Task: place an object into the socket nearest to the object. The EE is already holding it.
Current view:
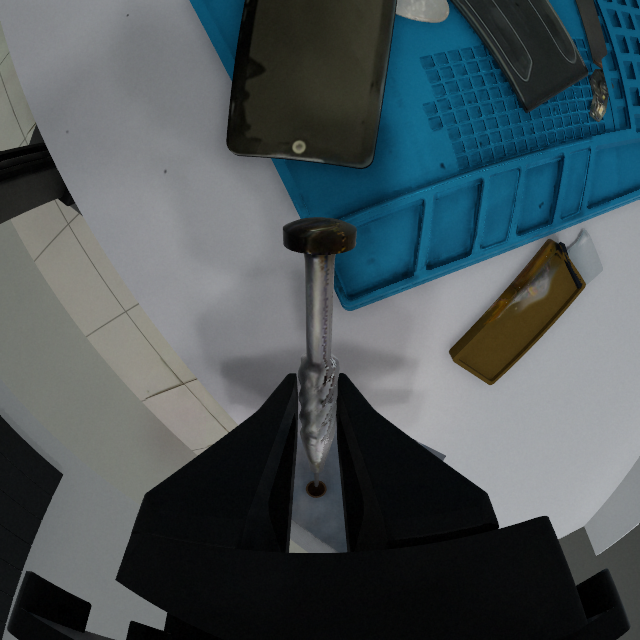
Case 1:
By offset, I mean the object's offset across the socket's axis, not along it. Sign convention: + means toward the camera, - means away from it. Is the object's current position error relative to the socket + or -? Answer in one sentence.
The error is -.
